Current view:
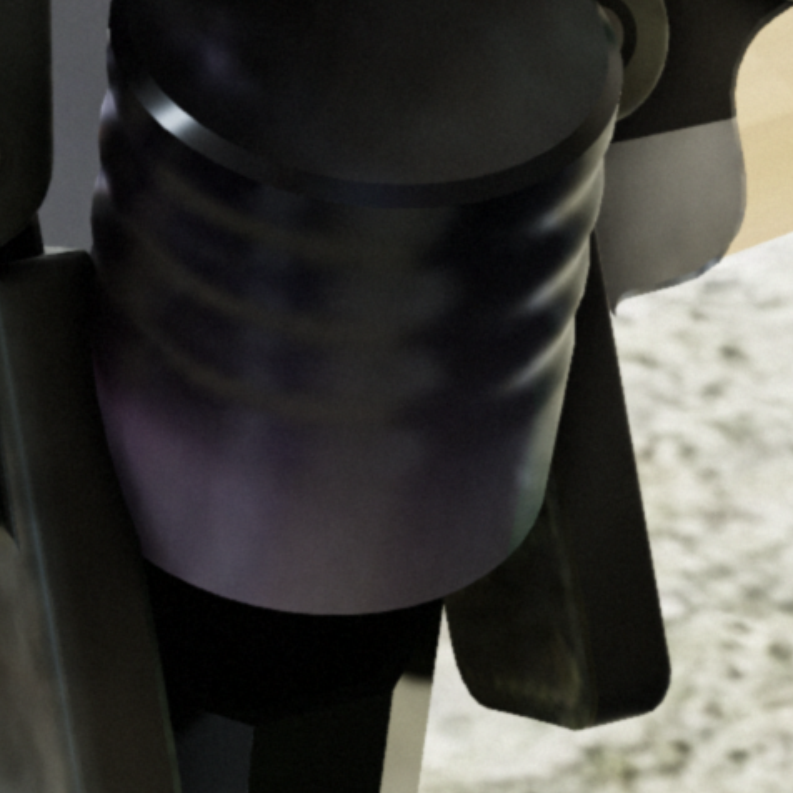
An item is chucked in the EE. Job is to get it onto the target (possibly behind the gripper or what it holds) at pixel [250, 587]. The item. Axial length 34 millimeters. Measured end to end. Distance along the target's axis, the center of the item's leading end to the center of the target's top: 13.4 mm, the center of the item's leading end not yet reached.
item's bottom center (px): [309, 448]
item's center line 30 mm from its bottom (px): [359, 80]
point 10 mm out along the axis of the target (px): [261, 476]
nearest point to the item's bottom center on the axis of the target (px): [265, 437]
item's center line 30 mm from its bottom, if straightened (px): [348, 78]
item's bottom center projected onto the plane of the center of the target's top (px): [292, 598]

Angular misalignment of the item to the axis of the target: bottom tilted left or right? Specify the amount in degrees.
left, 1 degree

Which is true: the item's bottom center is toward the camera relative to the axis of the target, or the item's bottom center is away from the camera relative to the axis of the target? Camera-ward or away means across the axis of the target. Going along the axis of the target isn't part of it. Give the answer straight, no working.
toward
